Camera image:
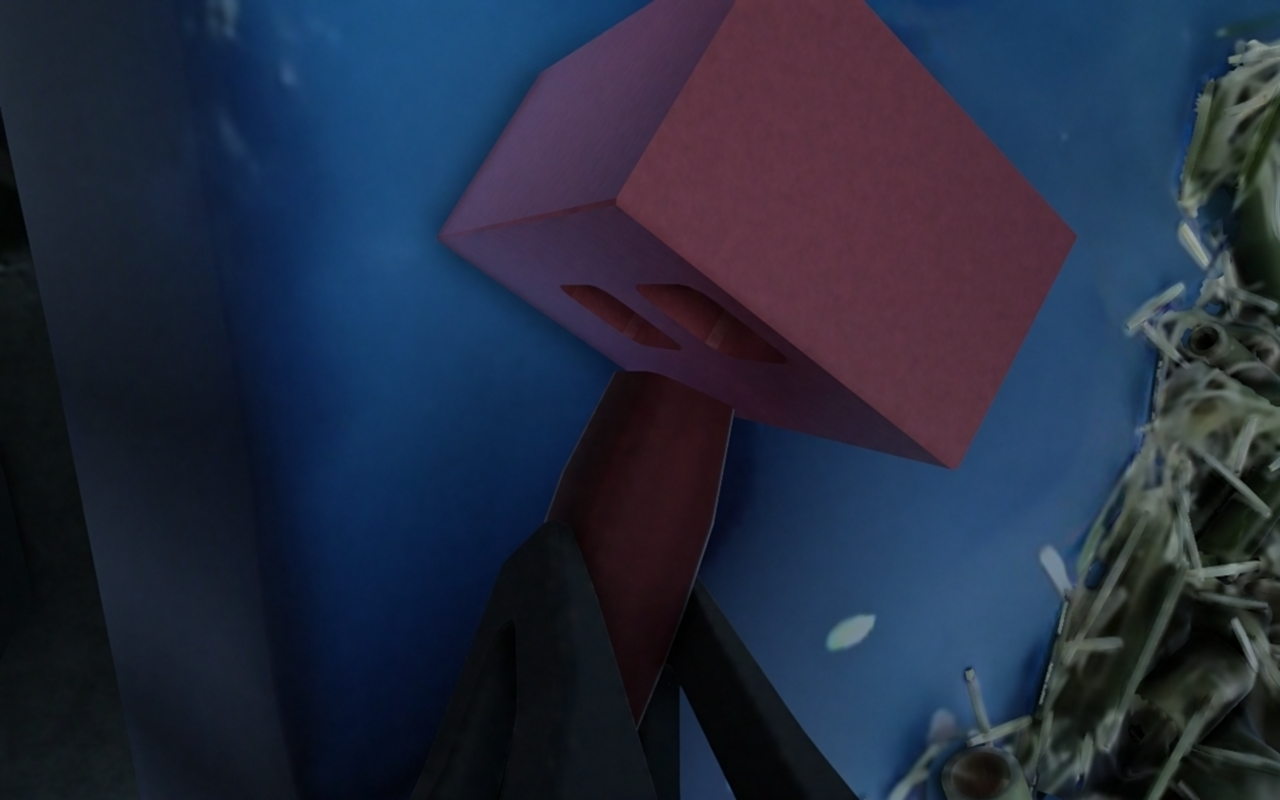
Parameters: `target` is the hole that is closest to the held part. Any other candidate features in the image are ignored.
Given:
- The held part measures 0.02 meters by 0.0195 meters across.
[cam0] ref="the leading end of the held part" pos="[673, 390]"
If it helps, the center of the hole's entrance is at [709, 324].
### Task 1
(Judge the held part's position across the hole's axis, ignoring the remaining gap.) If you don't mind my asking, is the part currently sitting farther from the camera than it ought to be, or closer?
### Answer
farther

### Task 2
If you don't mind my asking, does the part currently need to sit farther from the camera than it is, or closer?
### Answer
closer

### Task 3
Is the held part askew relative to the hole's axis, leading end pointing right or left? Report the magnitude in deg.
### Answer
10.6° left

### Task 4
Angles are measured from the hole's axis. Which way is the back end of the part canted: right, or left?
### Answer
It's canted right.
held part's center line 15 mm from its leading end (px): [641, 482]
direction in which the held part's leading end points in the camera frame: [0.33, -0.93, 0.14]
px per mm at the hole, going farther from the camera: 1.6
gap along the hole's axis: 11 mm
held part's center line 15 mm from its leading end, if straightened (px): [624, 475]
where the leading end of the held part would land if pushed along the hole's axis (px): [709, 328]
